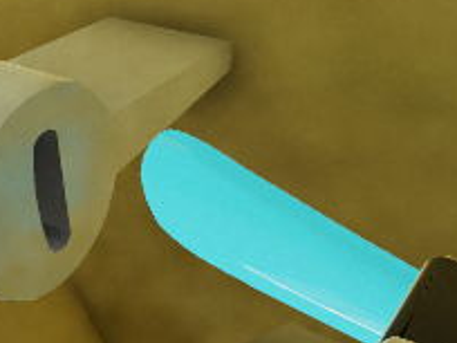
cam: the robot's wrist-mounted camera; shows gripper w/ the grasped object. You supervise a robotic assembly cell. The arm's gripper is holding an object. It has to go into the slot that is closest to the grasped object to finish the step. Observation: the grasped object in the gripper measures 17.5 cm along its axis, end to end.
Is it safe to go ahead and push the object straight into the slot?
No. Swing the object's tail end 11° toward the top of the picture and 12° to the far side, pivoting on its leading end. Shift the object 1.2 cm toward the bottom of the picture and 1.3 cm to the near side. Then push it straight in.
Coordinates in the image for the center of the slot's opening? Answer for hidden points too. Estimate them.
(51, 195)
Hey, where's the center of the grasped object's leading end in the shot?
(148, 170)
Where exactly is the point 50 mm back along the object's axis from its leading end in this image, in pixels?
(347, 287)
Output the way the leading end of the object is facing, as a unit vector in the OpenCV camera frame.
[-0.74, -0.32, 0.59]
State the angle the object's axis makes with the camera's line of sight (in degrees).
50°
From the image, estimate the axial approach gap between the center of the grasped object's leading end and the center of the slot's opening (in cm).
1.2 cm
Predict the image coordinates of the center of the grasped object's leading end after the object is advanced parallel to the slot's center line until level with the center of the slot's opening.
(102, 155)
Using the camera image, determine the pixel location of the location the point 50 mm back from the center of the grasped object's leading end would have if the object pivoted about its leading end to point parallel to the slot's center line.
(380, 241)
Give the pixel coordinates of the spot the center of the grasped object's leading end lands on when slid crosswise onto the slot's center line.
(98, 214)
